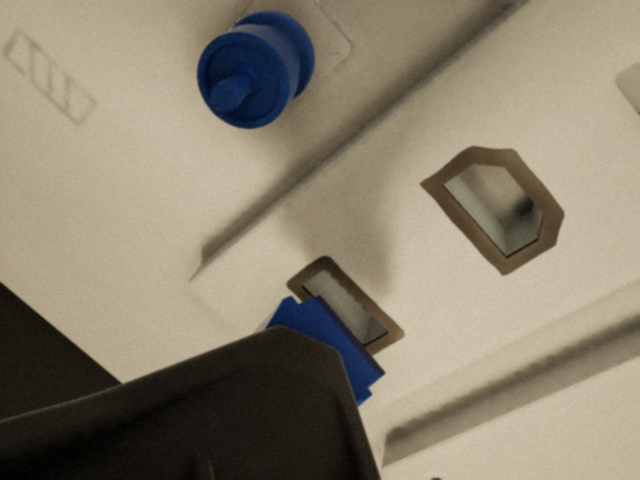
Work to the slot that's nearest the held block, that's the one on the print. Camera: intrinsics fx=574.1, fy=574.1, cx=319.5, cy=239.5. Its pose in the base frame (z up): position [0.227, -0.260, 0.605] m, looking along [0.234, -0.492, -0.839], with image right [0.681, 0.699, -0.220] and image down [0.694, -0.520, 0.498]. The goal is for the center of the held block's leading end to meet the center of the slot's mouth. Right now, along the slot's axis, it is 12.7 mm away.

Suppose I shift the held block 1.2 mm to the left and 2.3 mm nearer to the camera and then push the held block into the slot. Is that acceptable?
No. That move goes the wrong way. Swing the held block's back end 22 degrees to the right and 16 degrees further from the camera, pivoting on its leading end. Twist it 11 degrees clockwise, as seen from its back end. Move the held block 1.2 mm to the left and 2.3 mm further from the camera. Then guide it straight in.

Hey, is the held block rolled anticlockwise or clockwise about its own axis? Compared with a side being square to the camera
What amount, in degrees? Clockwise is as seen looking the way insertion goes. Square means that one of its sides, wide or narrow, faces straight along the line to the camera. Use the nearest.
anticlockwise, 11 degrees

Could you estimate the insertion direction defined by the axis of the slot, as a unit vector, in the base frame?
[0.00, 0.00, -1.00]

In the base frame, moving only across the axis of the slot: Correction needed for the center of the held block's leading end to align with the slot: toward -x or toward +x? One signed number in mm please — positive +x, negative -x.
0.3

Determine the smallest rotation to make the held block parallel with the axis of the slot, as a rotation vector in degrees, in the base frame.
[0, 27, 0]

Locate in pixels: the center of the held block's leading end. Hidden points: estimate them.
(341, 343)

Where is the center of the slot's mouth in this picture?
(345, 309)

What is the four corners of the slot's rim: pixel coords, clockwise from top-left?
(299, 286), (325, 268), (390, 332), (363, 348)

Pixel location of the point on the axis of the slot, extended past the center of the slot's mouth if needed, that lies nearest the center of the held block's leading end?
(332, 350)

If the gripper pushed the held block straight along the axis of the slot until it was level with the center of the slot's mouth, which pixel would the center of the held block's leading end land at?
(353, 302)

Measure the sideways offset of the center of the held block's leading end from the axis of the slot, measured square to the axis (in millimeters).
2.6 mm
